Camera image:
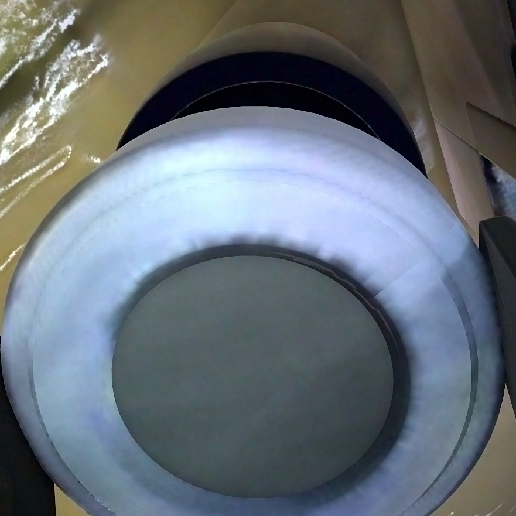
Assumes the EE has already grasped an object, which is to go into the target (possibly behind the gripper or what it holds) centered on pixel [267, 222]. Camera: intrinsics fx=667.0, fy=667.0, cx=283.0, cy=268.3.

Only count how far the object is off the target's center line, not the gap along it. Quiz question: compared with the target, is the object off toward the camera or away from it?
Toward it

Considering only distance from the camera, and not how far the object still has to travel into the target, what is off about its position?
It is too close to the camera

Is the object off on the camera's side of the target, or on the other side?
the camera's side
